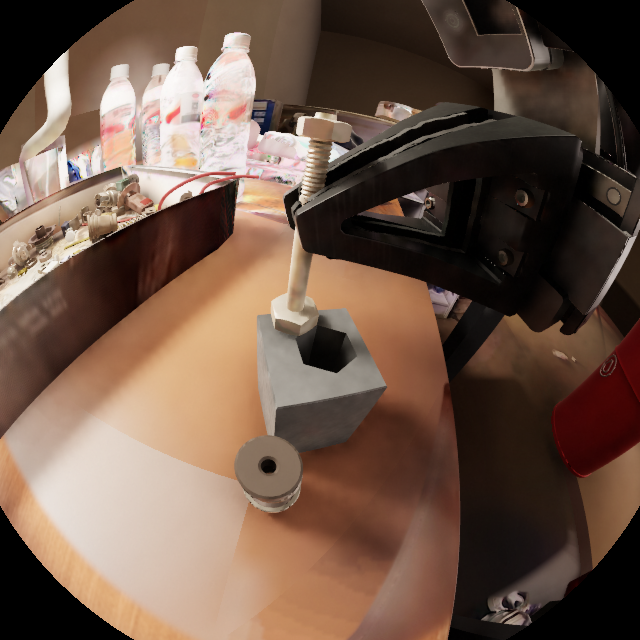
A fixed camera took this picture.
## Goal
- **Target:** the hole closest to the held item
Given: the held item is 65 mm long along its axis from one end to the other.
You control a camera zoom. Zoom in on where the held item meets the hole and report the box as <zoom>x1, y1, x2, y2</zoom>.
<zoom>170, 110, 450, 390</zoom>
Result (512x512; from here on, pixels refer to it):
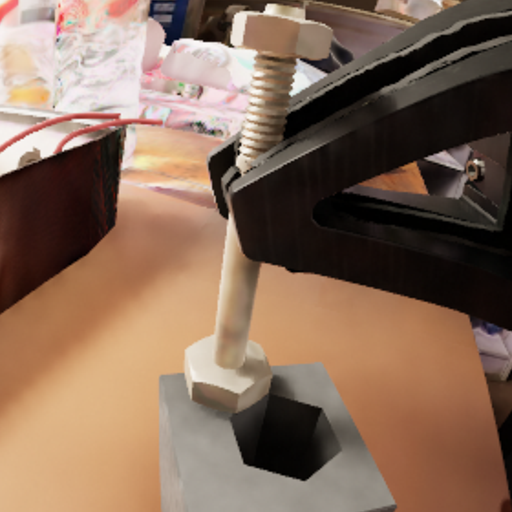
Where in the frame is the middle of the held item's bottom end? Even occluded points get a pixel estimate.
[225, 383]
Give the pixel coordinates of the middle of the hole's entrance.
[286, 434]
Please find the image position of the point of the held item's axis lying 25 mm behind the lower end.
[241, 270]
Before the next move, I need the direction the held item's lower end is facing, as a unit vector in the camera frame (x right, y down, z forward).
[-0.17, 0.72, 0.68]
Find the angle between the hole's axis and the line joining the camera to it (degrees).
42 degrees
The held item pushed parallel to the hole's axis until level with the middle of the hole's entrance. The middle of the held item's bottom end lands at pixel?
[224, 385]
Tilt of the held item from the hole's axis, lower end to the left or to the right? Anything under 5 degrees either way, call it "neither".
neither
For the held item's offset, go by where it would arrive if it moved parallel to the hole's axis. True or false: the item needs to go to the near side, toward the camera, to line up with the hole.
True
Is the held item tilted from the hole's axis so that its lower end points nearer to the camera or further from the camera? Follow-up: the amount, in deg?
0 degrees
